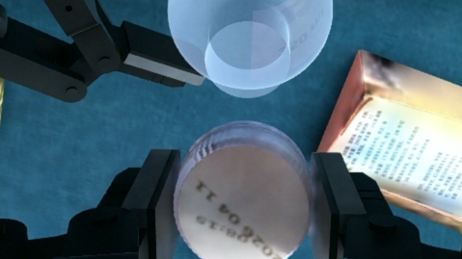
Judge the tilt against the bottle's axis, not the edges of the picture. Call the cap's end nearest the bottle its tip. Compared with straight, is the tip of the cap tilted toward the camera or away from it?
The tip is tilted 20° away from the camera.

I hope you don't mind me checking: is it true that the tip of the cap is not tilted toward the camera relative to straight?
Yes

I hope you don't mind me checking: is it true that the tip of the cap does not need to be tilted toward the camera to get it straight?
No

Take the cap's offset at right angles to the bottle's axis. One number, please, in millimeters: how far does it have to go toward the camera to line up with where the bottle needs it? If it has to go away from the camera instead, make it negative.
+15.8 mm

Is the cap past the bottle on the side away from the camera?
Yes

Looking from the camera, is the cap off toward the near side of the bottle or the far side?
Far side
